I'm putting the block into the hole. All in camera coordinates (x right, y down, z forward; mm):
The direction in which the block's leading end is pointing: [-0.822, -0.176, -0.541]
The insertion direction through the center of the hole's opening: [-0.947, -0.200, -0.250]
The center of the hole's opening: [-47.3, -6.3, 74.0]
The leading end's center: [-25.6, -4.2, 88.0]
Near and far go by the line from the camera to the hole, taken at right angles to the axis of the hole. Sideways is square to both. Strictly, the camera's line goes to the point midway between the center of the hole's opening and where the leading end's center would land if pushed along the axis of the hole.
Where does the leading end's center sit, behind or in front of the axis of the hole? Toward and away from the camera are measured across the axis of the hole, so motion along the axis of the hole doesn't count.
Behind

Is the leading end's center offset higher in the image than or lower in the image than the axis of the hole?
Higher

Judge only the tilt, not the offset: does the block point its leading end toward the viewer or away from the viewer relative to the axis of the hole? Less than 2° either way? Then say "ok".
Toward
